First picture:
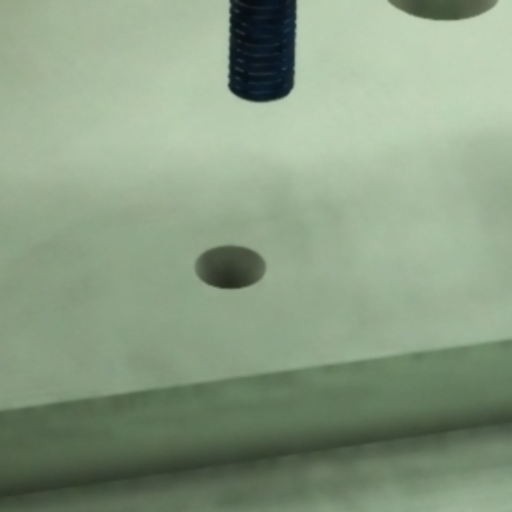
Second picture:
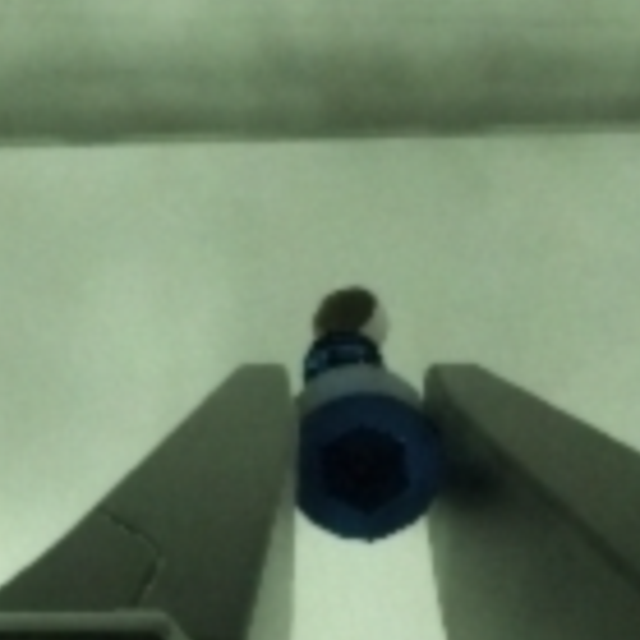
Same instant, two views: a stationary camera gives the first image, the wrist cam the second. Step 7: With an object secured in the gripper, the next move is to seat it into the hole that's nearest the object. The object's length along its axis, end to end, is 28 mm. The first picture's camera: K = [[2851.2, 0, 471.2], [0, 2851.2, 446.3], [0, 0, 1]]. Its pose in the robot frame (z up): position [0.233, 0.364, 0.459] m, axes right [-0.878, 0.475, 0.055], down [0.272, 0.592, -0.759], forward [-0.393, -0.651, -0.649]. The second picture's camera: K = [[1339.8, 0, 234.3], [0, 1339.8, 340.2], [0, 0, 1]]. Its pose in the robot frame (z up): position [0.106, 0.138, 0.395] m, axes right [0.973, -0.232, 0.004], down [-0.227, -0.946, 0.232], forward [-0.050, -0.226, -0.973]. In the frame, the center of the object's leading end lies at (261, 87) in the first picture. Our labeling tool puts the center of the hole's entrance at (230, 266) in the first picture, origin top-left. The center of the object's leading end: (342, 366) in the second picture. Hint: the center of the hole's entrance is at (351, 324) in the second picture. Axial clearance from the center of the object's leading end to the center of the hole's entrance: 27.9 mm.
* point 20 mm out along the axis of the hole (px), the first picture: (230, 135)
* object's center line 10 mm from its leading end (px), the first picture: (263, 14)
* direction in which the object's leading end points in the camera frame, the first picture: [-0.07, 0.78, 0.62]
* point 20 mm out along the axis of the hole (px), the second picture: (368, 367)
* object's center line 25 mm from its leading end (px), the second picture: (361, 456)
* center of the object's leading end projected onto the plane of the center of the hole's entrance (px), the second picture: (323, 307)
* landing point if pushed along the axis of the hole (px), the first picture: (259, 273)

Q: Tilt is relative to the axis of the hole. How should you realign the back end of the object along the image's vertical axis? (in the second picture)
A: Tilt it up

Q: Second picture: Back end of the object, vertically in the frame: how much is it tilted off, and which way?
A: 1.9°, down

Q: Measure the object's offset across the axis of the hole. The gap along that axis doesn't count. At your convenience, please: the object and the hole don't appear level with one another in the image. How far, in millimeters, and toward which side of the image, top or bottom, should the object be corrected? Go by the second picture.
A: Toward the bottom, 2 mm

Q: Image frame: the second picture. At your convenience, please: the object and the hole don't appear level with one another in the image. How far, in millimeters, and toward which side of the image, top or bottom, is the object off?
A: Toward the top, 2 mm

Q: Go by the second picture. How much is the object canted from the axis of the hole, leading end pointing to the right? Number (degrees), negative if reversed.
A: +1.2

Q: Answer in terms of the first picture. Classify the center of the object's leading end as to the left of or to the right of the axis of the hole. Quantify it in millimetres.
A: right, 4 mm
